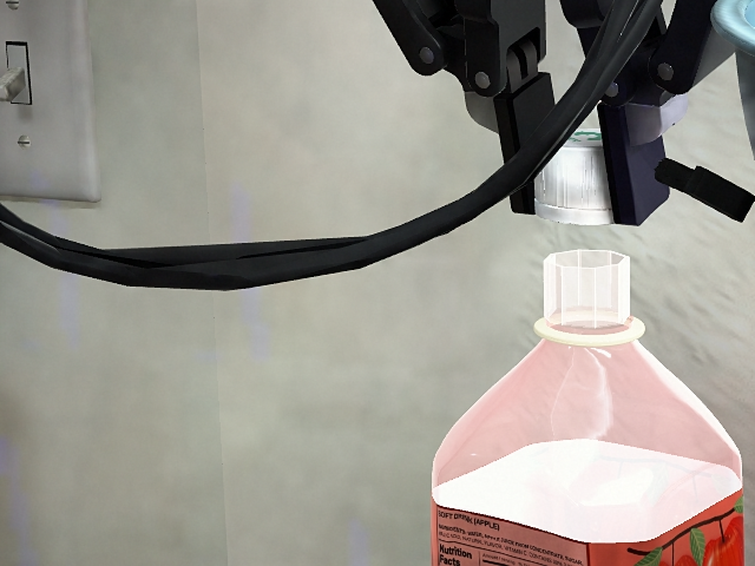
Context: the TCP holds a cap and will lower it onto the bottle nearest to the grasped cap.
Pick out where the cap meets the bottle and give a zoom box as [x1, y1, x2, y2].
[460, 130, 690, 360]
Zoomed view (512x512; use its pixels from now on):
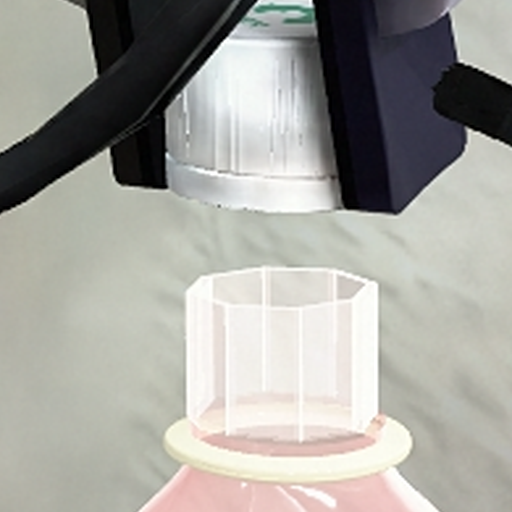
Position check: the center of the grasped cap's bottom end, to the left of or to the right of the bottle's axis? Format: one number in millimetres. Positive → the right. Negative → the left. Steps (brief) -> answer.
Lower end at (287, 189), bottle at (281, 287)
Gap along the axis ≈ 12.3 mm
Pushed straight on, it lands at (288, 280)
Its miss has a component of 7.4 px to the right
Scale that way ≈ 7.62 px/mm
Offset = 7.4 / 7.62 = 1.0 mm
=> 1.0
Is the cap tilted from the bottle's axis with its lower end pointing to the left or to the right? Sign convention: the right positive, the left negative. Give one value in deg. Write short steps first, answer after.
Lower end at (287, 189)
20 mm back along its center line: (284, 40)
If it were straight, that would be at (286, 40)
The difference has a component of 1.4 px to the left
At about 7.68 px/mm, that's 1.4 / 7.68 = 0.2 mm
Its rear end leans asin(0.2 / 20) = 1° that way, so its lower end points to the right
=> 1
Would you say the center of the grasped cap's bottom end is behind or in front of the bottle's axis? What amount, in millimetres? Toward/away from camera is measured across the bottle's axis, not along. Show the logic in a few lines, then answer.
Lower end at (287, 189), bottle at (281, 287)
Gap along the axis ≈ 12.3 mm
Pushed straight on, it lands at (288, 280)
Its miss has a component of 6.8 px away from the viewer
Scale that way ≈ 1.76 px/mm
Offset = 6.8 / 1.76 = 3.9 mm
=> 3.9 mm behind
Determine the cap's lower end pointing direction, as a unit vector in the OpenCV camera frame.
[0.04, 0.97, 0.24]
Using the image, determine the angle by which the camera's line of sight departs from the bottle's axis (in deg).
77
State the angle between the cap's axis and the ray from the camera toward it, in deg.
78
